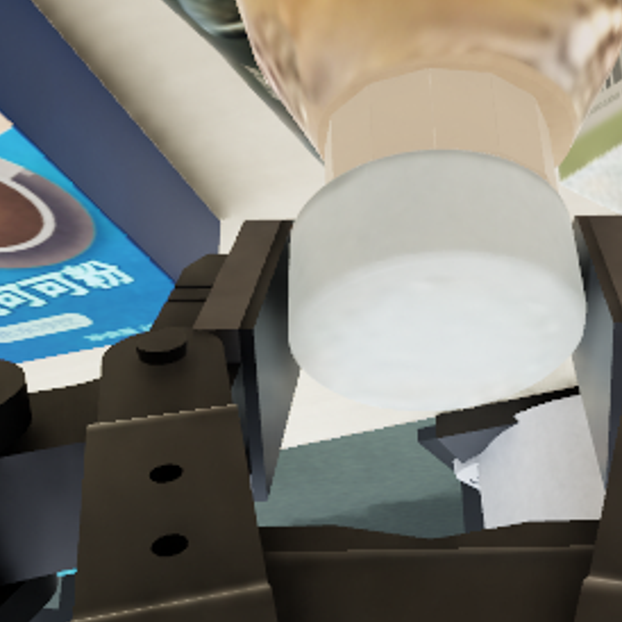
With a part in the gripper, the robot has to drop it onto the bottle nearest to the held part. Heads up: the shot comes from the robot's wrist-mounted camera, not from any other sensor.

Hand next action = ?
Tilt the part's tail end 5° away from the camera, pivoting on its leading end. Shift the part 2.0 mm right and 2.1 mm away from the camera. Then guide it straight on.
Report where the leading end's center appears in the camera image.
[431, 239]
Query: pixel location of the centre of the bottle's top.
[443, 216]
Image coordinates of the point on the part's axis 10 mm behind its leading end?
[436, 299]
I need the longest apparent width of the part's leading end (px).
280 px
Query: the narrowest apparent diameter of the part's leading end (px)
169 px
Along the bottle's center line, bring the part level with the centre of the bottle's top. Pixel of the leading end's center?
[429, 209]
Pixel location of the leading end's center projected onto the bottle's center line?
[445, 246]
